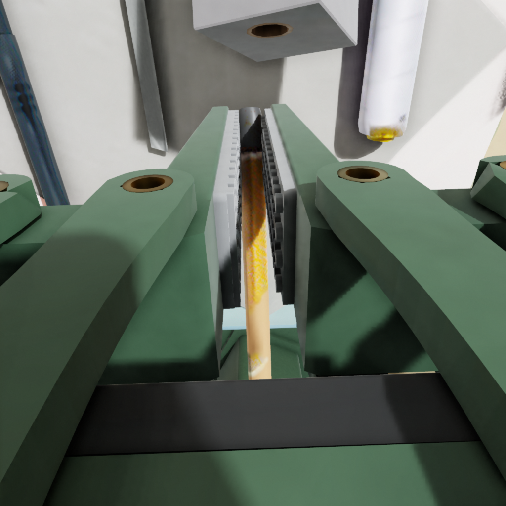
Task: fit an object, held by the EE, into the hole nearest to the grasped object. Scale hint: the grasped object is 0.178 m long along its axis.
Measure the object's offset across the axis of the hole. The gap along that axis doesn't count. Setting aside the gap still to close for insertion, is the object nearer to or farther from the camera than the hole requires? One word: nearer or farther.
nearer

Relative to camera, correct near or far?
Far

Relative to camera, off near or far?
Near

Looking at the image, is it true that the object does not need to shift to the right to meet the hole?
No

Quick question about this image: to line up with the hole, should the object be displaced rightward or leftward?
It should be displaced rightward.

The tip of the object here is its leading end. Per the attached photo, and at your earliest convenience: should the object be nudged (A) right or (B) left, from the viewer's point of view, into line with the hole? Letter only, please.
A
